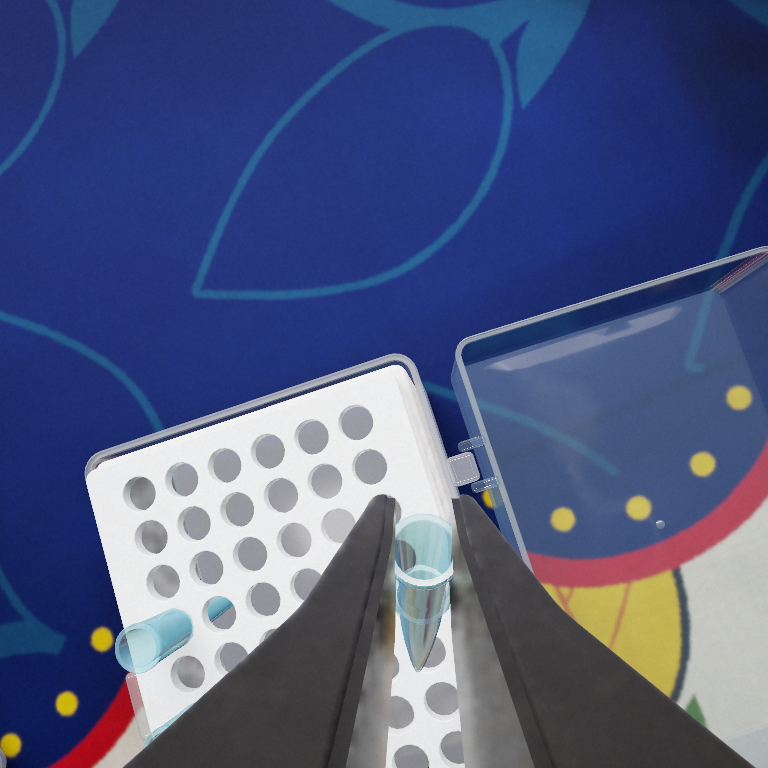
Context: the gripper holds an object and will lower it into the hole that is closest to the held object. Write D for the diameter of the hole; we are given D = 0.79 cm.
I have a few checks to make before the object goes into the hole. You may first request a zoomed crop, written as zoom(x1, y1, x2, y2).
zoom(320, 548, 540, 768)
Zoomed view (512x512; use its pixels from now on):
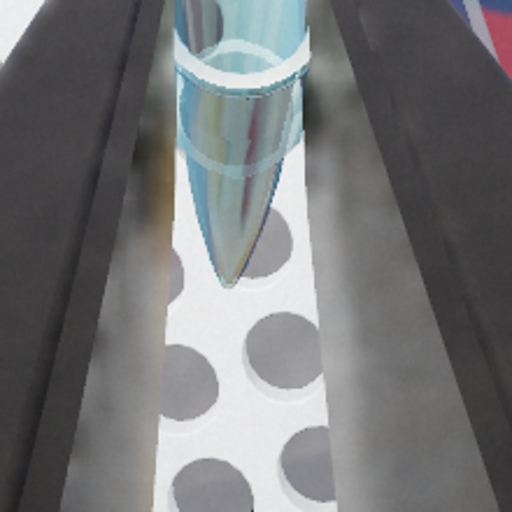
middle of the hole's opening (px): [250, 245]
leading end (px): [228, 280]
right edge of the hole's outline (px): [293, 246]
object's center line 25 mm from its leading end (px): [231, 211]
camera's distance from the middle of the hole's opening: 17.9 cm
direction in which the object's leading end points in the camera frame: [0.03, 0.52, 0.85]
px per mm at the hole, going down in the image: 11.1
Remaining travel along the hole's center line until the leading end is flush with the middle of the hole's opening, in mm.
Hard to tell when looking along the axis: about 0 to 15 mm. A look from the side would settle it.
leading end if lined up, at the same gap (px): [243, 270]
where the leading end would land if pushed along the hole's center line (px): [236, 255]
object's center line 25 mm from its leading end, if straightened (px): [201, 366]
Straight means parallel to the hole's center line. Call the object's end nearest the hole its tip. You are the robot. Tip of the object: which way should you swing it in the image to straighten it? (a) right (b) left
a
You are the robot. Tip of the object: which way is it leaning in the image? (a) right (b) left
b
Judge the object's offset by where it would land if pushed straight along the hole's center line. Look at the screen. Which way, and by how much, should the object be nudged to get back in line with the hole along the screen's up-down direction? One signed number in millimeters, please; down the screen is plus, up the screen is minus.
-1 mm
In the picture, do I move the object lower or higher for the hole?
Move it higher in the picture.
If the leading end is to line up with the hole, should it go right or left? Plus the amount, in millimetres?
1 mm right
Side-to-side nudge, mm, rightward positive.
1 mm
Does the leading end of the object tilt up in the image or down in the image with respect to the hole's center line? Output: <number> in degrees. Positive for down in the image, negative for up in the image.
25
